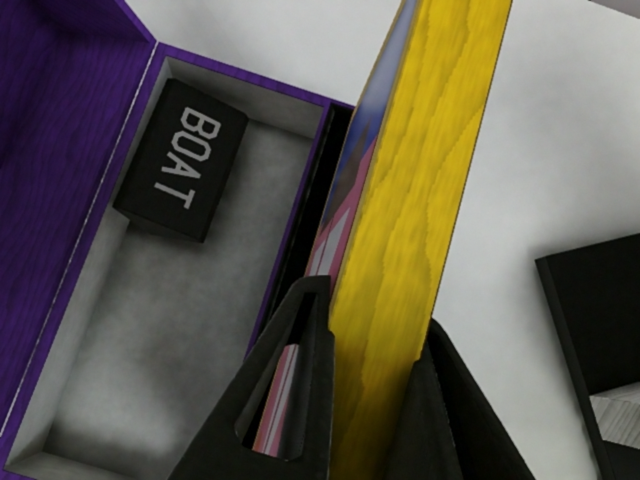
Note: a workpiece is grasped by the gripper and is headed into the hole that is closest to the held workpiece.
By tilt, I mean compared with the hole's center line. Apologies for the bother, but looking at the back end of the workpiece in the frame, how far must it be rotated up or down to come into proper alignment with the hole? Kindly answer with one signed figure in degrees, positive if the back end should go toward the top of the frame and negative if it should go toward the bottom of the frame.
+3°
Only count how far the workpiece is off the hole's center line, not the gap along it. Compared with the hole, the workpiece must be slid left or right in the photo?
Left
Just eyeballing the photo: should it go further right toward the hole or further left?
It should go further left.
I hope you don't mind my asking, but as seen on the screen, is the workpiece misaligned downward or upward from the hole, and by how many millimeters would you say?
Downward, 4 mm
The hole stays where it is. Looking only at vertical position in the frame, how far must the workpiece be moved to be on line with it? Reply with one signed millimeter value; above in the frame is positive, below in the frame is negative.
+4 mm
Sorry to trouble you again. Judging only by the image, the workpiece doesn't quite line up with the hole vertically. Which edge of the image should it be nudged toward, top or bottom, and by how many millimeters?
Top, 4 mm
